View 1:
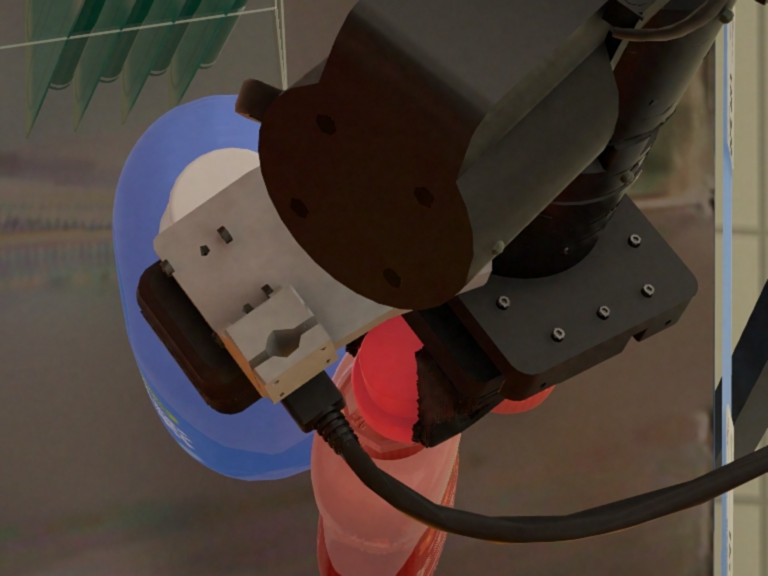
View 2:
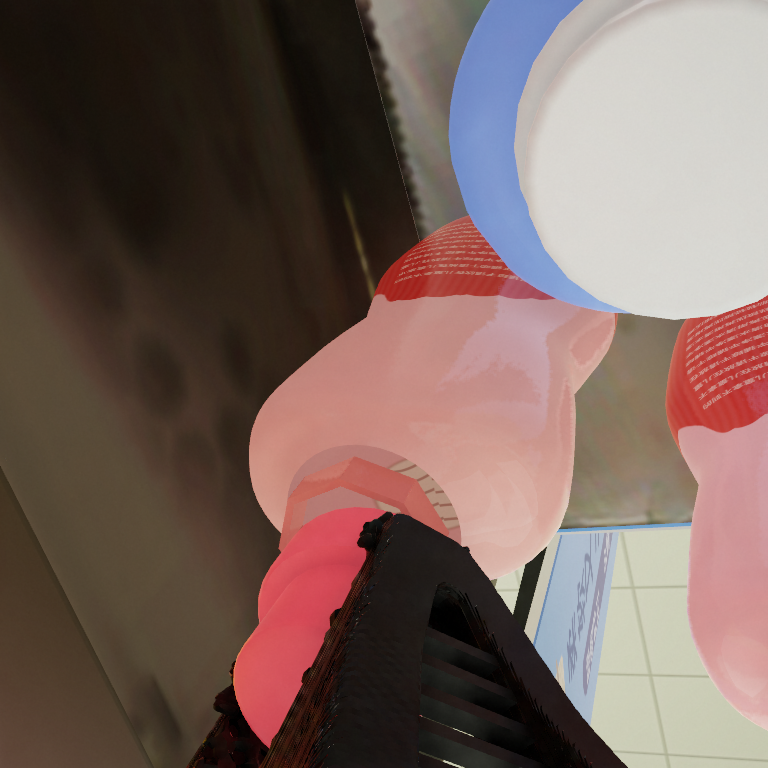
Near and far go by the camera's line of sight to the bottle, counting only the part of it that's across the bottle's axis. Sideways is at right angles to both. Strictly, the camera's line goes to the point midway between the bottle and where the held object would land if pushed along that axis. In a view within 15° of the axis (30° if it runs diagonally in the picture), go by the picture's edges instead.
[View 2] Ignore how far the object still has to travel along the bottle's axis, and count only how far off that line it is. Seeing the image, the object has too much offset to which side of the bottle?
The right
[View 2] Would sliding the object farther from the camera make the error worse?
Yes
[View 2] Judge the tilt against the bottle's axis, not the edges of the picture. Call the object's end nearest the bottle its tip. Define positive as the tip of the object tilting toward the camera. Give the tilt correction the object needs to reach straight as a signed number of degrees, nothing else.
5
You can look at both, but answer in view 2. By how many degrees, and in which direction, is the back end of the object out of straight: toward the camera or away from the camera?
5°, toward the camera
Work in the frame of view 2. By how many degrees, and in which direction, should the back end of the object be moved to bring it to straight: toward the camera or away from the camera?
5°, away from the camera
